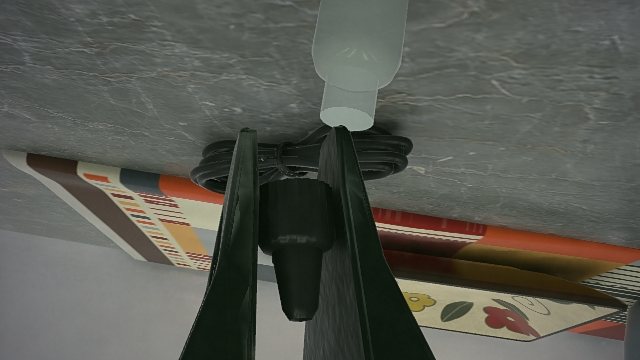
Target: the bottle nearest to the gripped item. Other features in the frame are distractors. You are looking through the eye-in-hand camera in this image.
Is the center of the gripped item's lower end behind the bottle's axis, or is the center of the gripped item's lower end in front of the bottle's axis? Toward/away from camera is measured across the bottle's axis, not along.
In front
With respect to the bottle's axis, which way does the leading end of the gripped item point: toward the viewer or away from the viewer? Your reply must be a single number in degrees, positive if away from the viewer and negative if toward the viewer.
2
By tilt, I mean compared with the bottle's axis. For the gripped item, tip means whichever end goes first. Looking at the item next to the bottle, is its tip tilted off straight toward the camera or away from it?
Its tip is tilted off away from the camera.
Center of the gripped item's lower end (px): (294, 191)
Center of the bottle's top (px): (346, 119)
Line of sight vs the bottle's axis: 65°
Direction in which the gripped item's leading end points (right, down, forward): [-0.06, -0.93, 0.36]
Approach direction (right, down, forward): [0.15, -0.93, 0.33]
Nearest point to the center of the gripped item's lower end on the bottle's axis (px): (334, 202)
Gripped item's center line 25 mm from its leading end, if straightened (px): (272, 316)
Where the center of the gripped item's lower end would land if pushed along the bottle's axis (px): (308, 107)
